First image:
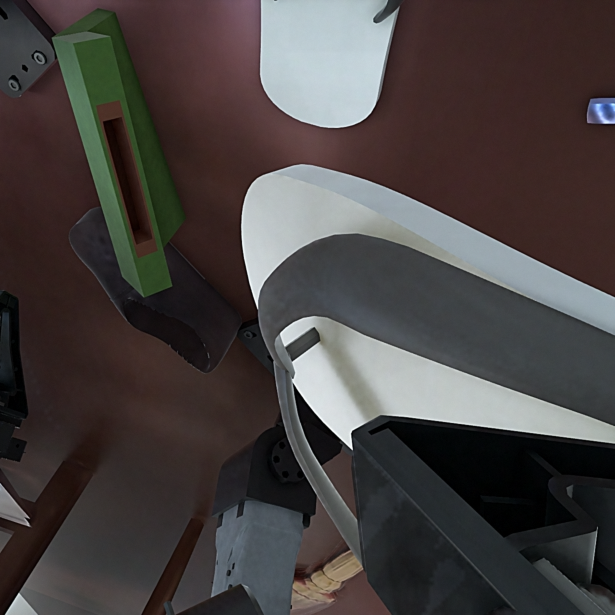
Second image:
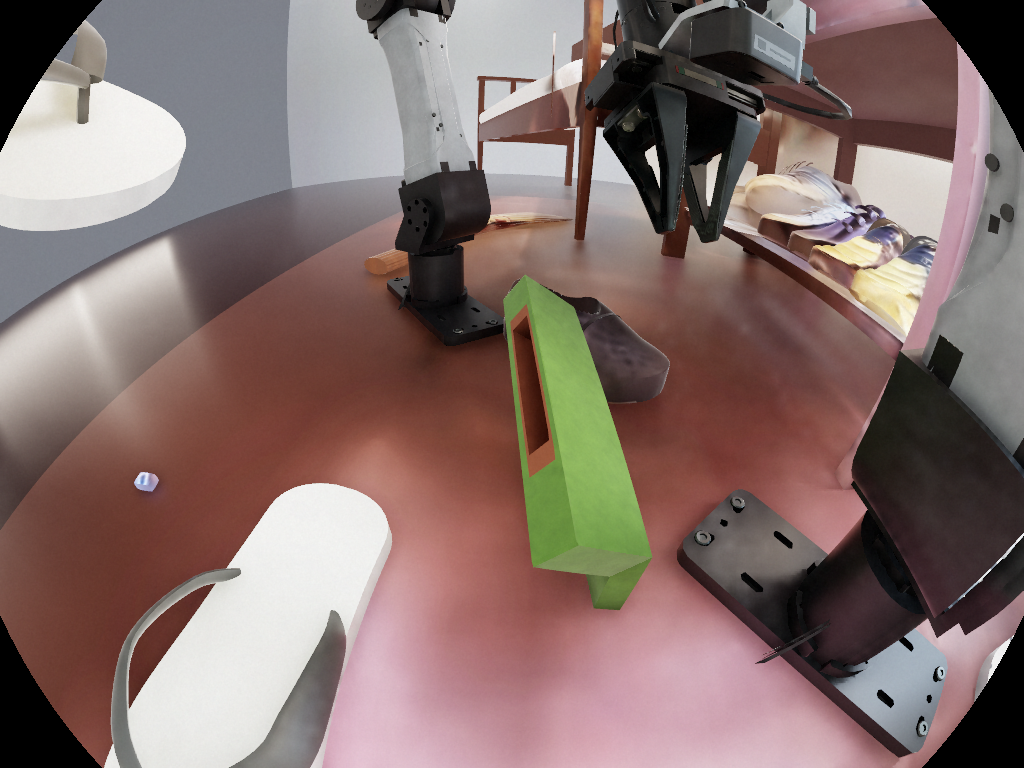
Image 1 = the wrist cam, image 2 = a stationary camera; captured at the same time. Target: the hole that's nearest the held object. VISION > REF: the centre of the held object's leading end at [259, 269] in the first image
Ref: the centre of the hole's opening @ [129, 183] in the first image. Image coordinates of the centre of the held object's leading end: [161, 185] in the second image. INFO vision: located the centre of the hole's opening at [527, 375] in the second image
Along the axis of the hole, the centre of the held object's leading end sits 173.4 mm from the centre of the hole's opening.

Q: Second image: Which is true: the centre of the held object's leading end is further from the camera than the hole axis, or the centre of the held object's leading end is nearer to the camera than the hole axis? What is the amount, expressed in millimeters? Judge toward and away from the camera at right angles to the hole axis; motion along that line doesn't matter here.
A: Nearer, 13.0 mm
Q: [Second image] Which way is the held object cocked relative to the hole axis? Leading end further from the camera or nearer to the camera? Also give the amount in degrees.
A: Further, 7.6 degrees
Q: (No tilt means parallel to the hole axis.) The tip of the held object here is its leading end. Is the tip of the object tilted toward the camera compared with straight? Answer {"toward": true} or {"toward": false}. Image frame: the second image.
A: {"toward": false}
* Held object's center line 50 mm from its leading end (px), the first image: [321, 307]
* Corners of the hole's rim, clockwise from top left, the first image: [102, 121], [122, 116], [153, 238], [136, 244]
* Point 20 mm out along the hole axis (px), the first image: [141, 191]
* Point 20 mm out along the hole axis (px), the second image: [492, 356]
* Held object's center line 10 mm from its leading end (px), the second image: [142, 176]
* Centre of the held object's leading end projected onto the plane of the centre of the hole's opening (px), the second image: [543, 378]
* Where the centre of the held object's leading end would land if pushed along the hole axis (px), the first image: [112, 173]
